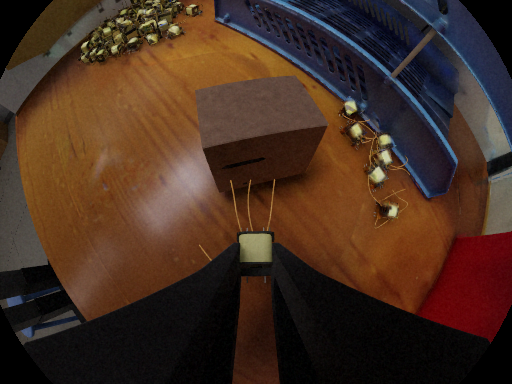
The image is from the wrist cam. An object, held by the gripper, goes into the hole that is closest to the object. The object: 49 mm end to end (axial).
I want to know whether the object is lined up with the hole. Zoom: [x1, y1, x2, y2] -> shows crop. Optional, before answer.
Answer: [190, 120, 370, 300]
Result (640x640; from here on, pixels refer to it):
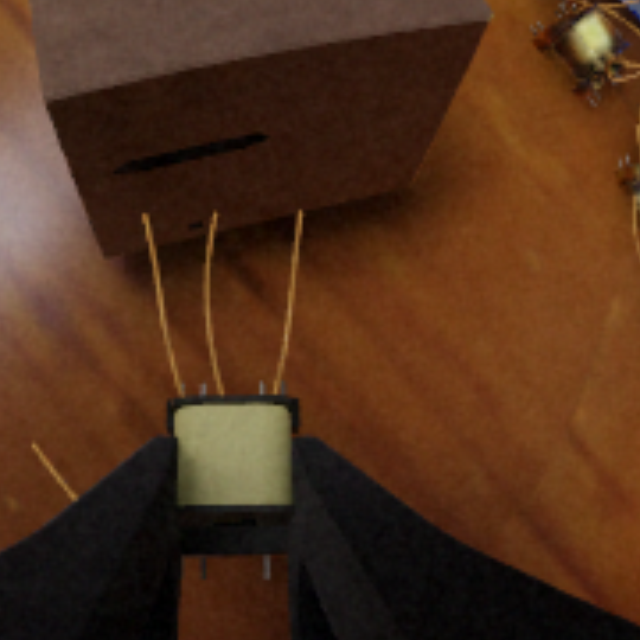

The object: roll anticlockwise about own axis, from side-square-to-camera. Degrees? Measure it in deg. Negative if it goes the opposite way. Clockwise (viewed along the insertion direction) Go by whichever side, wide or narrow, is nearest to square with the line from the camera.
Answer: 1.6

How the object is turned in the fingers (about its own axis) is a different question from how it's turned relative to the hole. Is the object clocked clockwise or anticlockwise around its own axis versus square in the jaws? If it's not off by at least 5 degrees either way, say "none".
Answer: none

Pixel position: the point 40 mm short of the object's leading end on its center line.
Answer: (225, 500)

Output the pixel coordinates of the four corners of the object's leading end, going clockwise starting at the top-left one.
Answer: (146, 212), (299, 209), (299, 213), (147, 216)

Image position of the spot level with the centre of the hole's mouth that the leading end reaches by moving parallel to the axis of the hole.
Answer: (204, 150)

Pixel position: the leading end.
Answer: (222, 212)

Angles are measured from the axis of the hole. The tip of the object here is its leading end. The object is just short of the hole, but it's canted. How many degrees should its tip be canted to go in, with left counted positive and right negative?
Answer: +13.3°

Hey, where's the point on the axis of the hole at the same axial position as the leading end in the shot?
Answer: (209, 216)

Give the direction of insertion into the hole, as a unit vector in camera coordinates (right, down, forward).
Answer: [-0.26, -0.89, 0.38]

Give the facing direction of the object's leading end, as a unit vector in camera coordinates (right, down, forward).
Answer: [-0.01, -0.85, 0.52]

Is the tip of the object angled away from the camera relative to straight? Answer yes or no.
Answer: yes

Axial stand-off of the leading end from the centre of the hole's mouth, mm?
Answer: 11 mm
